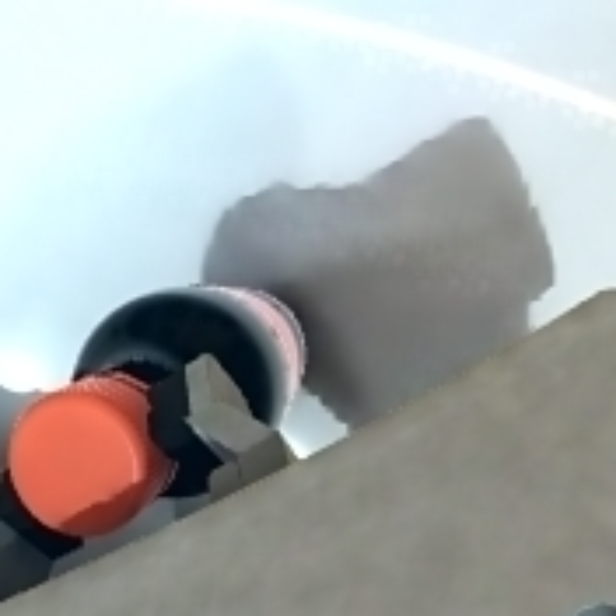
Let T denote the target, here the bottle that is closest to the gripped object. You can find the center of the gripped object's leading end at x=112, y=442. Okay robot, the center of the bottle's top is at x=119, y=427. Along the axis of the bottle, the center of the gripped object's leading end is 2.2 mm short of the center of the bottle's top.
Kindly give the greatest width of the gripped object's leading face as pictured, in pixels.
141 px
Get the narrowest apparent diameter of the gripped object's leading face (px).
129 px
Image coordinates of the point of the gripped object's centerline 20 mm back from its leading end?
x=76, y=465
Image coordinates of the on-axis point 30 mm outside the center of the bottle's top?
x=71, y=456
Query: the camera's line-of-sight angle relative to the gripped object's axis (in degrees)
24 degrees
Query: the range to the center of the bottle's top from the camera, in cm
15.8 cm
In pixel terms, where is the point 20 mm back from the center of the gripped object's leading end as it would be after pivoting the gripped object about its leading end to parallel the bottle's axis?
x=80, y=463
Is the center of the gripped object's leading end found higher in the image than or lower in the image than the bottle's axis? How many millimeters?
Lower, 3 mm
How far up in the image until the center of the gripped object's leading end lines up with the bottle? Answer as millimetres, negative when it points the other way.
3
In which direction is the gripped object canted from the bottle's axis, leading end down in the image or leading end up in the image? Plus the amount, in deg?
Up, 1 degree
